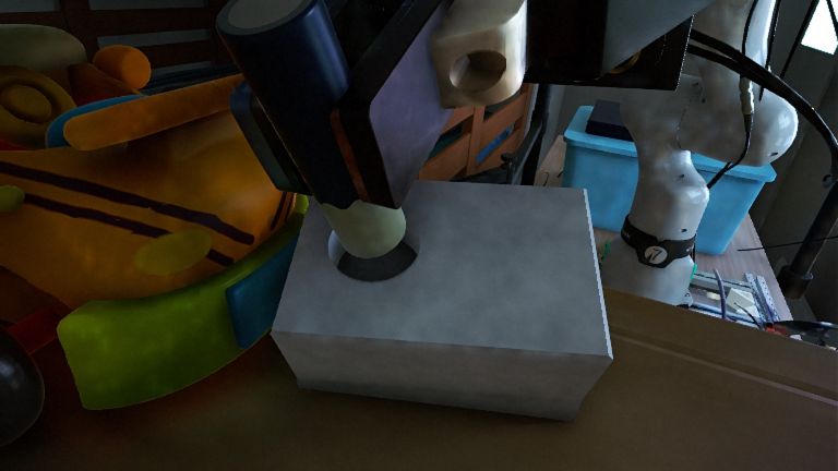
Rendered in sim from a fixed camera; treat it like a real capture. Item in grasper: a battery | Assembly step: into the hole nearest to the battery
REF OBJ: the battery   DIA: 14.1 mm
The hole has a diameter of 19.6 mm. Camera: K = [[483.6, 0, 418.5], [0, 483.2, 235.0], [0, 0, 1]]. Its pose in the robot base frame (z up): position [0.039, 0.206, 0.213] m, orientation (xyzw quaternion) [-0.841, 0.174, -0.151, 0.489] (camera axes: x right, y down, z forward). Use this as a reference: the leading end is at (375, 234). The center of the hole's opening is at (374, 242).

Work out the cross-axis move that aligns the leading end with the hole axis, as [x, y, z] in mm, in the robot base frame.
[-0.5, -0.3, -0.3]

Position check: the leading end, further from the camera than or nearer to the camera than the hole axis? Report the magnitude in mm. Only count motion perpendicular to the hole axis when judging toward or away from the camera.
further, 0.5 mm

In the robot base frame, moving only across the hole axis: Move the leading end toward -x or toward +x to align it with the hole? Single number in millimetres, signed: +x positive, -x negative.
-0.5

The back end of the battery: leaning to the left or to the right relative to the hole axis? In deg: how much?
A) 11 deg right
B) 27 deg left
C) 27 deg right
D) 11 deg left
D

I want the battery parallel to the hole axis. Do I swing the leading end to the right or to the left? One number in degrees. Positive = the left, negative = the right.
+11

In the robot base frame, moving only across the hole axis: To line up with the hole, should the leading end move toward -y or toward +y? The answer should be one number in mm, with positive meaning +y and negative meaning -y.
-0.3

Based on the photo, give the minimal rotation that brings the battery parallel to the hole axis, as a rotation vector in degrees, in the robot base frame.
[3, 9, 4]

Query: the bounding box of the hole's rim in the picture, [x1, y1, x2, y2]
[328, 206, 420, 282]

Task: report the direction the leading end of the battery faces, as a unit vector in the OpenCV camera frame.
[0.20, 0.58, 0.79]

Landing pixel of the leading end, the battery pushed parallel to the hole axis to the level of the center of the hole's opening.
(376, 240)
